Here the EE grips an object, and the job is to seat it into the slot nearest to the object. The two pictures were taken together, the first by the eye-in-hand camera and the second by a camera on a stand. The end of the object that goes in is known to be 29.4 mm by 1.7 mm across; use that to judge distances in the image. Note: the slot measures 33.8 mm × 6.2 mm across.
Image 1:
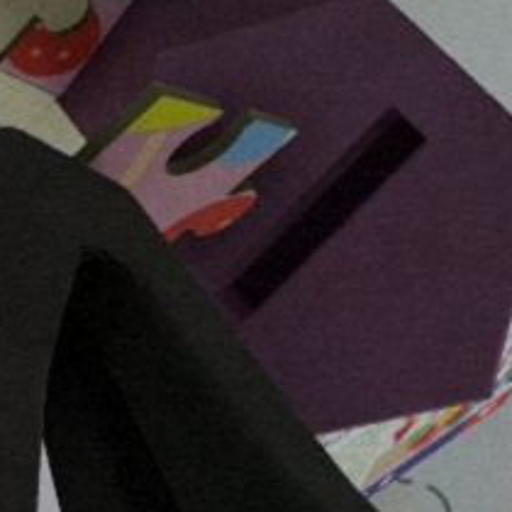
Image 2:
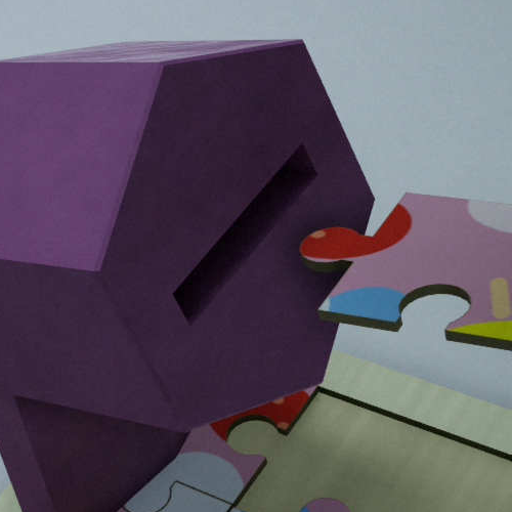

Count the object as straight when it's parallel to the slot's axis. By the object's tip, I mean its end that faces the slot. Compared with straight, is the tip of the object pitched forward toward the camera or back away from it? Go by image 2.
The tip is pitched forward toward the camera.
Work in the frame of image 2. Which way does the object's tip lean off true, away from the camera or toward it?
Toward
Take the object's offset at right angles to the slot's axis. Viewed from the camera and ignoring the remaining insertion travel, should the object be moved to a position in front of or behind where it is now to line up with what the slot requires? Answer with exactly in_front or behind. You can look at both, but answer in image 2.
in_front
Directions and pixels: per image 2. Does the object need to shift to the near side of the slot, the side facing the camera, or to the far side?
near
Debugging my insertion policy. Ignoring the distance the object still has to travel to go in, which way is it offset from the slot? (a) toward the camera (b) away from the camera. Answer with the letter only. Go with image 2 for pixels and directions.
b
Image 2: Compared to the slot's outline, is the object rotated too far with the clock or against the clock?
with
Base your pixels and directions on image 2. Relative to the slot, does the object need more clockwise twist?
No.
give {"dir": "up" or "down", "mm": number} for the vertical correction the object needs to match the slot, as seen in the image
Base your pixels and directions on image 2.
{"dir": "up", "mm": 1}
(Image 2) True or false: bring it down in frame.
False
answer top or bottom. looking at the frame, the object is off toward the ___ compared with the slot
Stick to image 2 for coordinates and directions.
bottom
